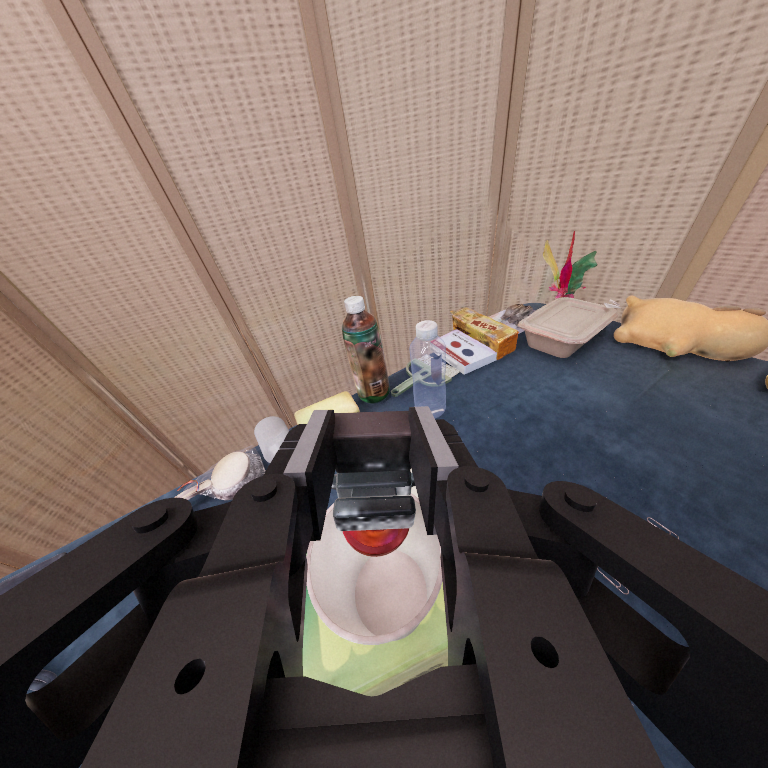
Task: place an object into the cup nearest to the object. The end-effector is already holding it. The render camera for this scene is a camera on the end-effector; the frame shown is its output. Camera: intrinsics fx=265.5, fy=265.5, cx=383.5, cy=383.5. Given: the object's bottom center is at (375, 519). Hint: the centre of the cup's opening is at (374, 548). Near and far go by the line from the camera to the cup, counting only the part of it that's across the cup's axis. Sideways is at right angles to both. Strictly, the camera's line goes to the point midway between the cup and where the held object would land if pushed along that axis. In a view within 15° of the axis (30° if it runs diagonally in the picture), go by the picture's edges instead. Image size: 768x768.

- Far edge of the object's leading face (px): (363, 489)
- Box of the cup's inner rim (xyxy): [311, 487, 439, 635]
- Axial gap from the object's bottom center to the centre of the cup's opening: 9.4 mm
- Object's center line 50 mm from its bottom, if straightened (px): (356, 466)
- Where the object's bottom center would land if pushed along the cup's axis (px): (378, 526)
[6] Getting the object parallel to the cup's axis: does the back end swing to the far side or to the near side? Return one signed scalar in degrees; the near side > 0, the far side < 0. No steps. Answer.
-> -4
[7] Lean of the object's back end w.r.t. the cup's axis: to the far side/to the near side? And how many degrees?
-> Near side, 4°
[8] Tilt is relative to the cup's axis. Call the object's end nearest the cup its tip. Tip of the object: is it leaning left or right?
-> Left.
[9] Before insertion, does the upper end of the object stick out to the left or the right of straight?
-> right
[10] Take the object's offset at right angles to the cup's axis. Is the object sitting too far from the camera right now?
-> Yes
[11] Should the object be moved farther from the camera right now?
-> No
